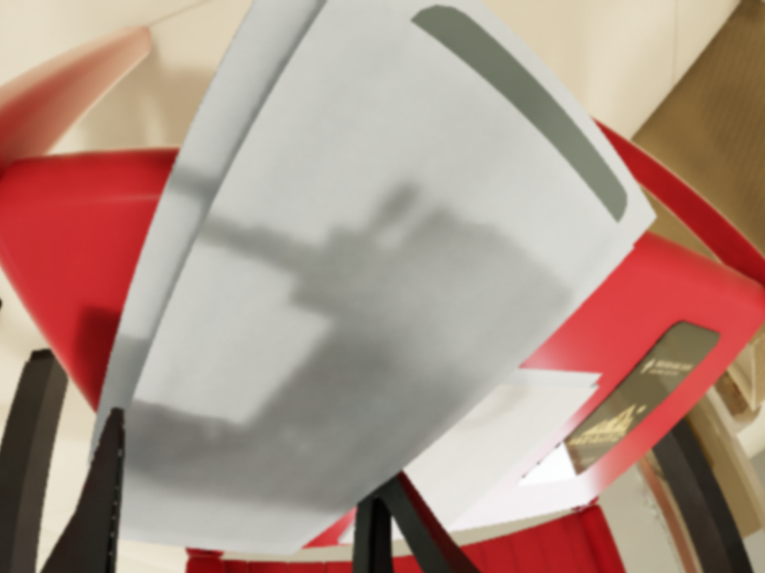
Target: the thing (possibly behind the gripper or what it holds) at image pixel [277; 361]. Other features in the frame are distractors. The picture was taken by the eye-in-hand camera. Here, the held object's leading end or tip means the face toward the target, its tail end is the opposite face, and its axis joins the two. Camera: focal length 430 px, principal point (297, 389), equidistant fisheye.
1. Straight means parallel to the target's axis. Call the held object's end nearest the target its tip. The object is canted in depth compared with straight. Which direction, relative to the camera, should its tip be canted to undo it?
Toward the camera
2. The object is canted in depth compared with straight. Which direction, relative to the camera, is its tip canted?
Away from the camera
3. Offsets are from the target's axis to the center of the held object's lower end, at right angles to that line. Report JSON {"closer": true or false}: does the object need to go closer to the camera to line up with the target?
{"closer": true}
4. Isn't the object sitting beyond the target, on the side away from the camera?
Yes
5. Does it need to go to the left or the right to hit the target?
left
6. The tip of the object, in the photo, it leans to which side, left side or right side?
left
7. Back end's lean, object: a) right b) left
a
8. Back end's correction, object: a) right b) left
b
